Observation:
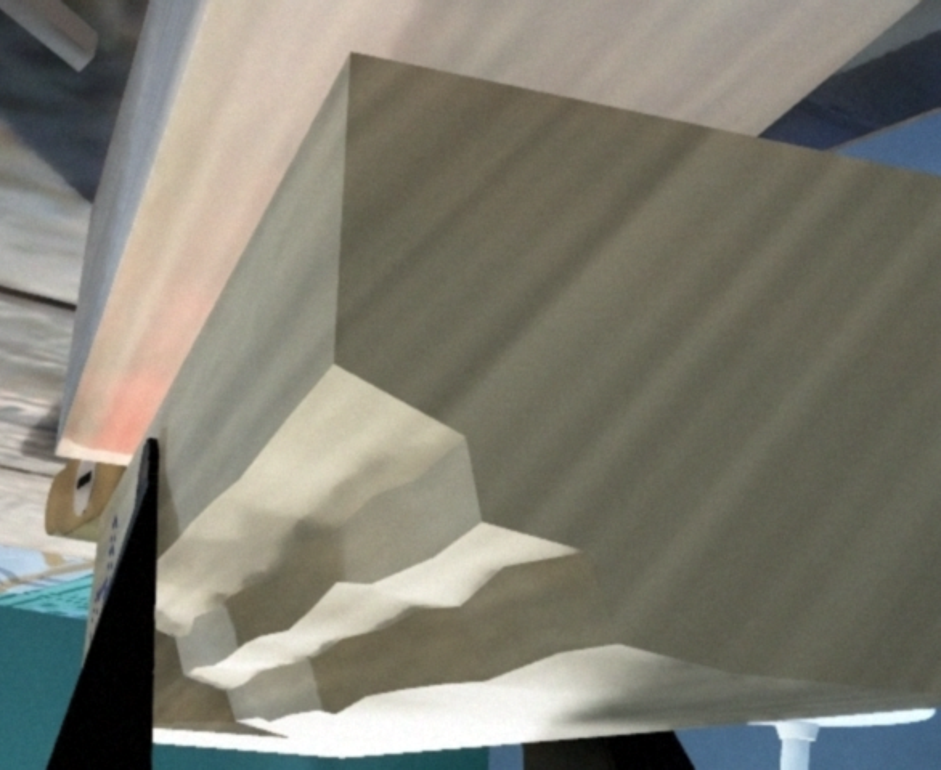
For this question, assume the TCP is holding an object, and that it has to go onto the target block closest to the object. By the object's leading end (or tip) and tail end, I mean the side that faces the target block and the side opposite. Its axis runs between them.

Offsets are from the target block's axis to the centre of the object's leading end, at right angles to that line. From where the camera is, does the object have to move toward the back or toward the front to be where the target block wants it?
front
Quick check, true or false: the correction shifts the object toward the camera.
True
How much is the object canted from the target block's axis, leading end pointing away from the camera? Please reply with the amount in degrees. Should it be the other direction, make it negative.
0
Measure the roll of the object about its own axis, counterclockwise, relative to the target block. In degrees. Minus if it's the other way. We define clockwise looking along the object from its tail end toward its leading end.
0
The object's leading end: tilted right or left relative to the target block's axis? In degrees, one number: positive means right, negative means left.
0
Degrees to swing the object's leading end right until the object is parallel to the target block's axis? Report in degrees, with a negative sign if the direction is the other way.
0
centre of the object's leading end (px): [353, 417]
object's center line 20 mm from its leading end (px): [338, 672]
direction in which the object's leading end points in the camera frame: [0.06, -0.95, 0.32]
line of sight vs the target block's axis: 68°
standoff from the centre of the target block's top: 6.3 mm
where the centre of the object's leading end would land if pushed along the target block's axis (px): [358, 344]
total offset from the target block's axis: 6.0 mm
